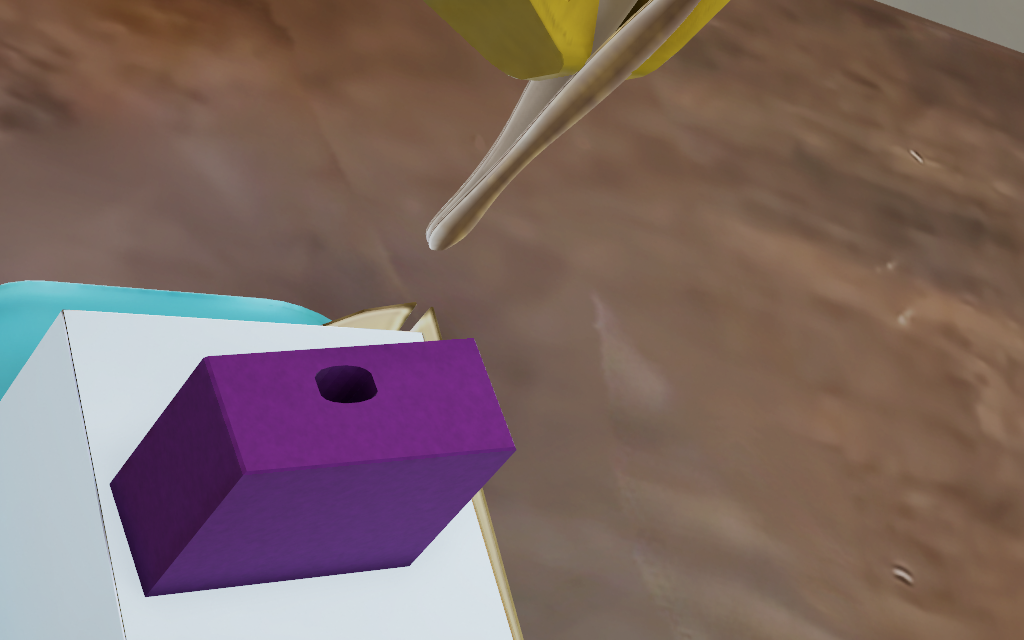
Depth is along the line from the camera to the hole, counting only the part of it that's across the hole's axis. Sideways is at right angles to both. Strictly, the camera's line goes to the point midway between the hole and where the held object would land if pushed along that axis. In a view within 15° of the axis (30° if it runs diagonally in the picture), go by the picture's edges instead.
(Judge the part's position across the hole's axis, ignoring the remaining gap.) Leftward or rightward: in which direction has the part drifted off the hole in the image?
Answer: Leftward
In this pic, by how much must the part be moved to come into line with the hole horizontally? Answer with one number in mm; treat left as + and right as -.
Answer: -2.6 mm
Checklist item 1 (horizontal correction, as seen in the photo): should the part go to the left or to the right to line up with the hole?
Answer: Right
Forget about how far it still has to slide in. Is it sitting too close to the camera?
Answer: Yes
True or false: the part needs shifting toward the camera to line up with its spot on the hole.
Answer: False
